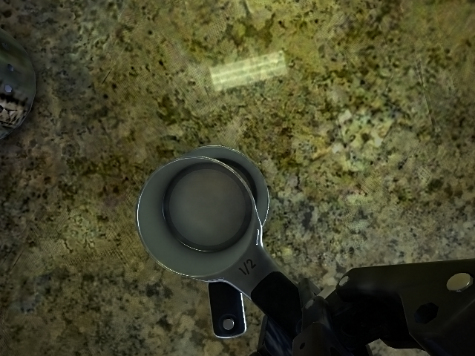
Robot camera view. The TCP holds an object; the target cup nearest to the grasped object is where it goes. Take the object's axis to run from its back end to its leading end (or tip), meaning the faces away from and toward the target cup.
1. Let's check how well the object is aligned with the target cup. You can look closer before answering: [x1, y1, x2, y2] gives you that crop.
[110, 90, 320, 300]
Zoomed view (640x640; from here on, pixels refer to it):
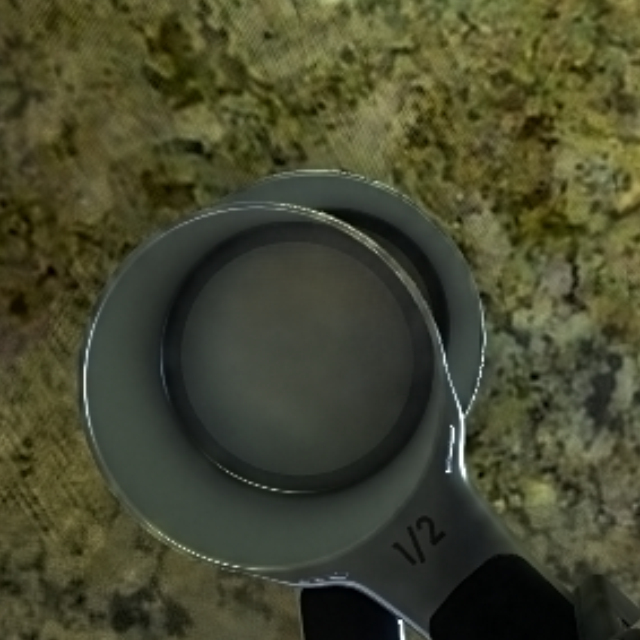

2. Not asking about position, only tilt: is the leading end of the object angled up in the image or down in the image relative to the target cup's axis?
Up

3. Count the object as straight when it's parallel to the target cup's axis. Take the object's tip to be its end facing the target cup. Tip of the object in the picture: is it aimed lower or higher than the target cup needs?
higher

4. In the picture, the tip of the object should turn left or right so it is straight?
left

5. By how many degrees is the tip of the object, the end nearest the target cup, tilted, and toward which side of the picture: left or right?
5° to the right

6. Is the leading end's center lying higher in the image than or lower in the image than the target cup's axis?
Lower

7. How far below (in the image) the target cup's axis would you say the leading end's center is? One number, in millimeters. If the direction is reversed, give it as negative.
3.8

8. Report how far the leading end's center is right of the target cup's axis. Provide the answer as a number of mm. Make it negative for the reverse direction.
-3.0
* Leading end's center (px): x=296, y=359
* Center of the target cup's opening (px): x=315, y=337
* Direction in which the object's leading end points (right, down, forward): [0.09, -0.06, 0.99]

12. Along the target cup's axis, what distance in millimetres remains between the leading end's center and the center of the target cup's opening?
Can't tell exactly from nearly end-on: roughly 9 to 29 mm. A side view would help.
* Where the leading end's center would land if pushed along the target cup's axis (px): x=303, y=352
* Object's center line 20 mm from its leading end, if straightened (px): x=284, y=369
